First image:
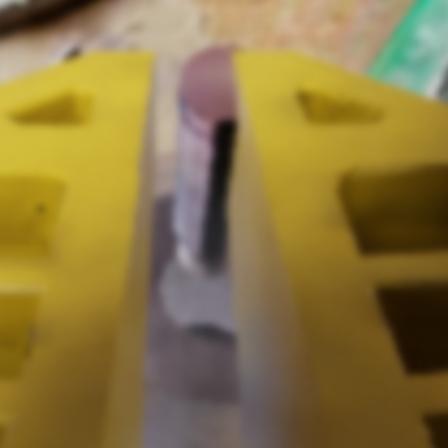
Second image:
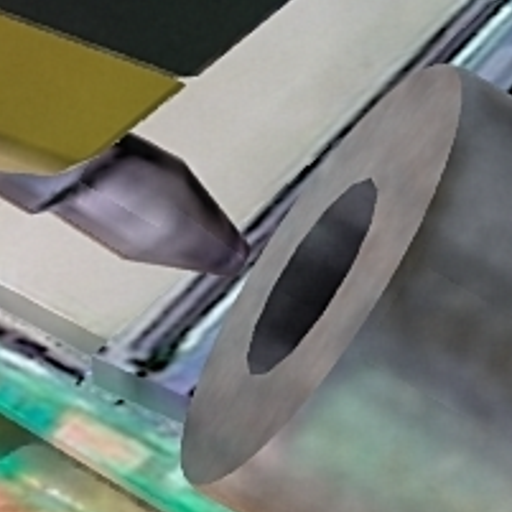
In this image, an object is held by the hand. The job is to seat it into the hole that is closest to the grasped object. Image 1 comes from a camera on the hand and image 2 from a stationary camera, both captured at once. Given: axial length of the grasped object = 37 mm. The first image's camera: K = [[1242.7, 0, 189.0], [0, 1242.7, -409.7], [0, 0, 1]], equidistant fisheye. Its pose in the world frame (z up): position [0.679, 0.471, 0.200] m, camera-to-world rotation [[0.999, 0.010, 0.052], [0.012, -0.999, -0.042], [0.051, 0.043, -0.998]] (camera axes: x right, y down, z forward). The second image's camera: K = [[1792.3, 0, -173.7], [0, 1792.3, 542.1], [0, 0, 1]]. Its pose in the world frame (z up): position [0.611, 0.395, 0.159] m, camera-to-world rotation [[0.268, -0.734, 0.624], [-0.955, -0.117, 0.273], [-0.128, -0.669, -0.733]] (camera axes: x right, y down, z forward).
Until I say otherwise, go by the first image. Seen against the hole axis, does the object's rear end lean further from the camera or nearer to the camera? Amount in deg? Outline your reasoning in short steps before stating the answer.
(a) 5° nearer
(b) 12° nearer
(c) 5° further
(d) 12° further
Leading end at (208, 271)
30 mm back along its center line: (221, 126)
If it were straight, that would be at (245, 105)
The difference has a component of 24.6 px nearer to the camera
At about 10.43 px/mm, that's 24.6 / 10.43 = 2.4 mm
Its rear end leans asin(2.4 / 30) = 5° that way, so its leading end points further from the camera
Answer: a
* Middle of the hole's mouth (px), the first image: (221, 289)
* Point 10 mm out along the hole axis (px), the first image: (232, 244)
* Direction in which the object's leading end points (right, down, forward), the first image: [-0.02, 0.81, 0.59]
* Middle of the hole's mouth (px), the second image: (309, 277)
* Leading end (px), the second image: (240, 261)
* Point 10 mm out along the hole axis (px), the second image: (148, 186)
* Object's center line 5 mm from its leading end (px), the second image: (160, 214)
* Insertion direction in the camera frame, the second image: [0.88, 0.47, 0.10]
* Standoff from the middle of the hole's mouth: 4.0 mm
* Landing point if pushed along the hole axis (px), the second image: (304, 297)
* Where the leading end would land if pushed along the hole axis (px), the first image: (204, 289)
